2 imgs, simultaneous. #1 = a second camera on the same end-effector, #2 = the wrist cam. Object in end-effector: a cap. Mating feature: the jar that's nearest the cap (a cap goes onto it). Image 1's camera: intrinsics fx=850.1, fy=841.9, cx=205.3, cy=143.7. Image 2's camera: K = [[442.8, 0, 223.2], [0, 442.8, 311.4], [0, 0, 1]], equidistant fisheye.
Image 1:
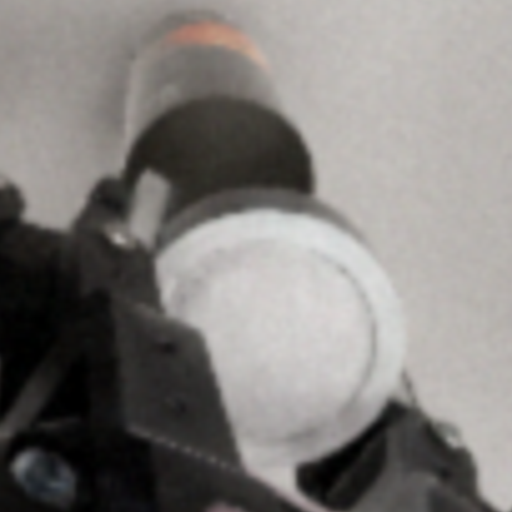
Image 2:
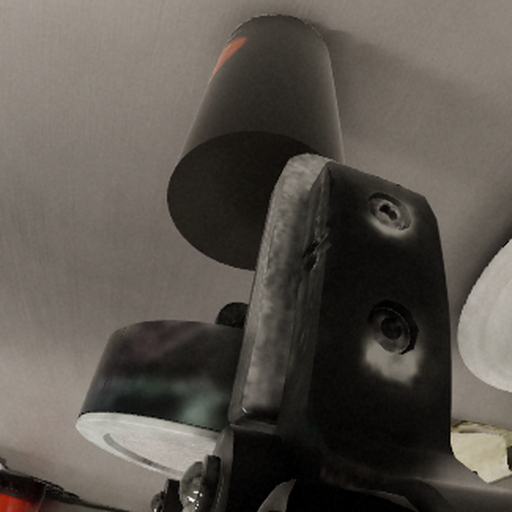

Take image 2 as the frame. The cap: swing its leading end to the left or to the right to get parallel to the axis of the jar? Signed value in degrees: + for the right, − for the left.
-5
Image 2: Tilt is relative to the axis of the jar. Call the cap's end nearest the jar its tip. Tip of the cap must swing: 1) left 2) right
1
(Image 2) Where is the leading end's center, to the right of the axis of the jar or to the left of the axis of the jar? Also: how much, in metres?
Right, 0.0002 m
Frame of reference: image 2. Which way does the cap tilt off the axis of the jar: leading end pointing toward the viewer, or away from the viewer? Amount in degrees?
Toward, 6°
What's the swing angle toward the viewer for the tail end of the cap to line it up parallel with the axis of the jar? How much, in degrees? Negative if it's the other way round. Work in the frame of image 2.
6
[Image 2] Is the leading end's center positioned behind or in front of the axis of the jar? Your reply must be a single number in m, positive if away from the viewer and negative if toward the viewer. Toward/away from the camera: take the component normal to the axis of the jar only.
-0.0035
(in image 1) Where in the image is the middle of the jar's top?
[218, 188]
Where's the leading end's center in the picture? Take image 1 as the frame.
[259, 309]
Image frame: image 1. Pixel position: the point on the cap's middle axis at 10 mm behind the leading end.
[263, 337]
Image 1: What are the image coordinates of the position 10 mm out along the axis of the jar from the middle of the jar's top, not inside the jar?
[222, 209]
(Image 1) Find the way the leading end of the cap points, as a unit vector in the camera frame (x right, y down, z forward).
[0.01, -0.22, 0.97]
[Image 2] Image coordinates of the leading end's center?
[233, 390]
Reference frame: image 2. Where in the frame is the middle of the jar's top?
[257, 210]
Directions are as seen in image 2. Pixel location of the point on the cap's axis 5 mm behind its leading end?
[225, 421]
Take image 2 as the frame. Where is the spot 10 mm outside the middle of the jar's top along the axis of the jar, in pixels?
[252, 242]
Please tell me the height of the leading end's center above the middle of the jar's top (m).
0.0449 m
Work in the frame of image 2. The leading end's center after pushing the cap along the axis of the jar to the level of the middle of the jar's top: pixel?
[259, 198]
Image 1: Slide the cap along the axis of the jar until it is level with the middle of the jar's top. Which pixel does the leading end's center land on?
[233, 195]
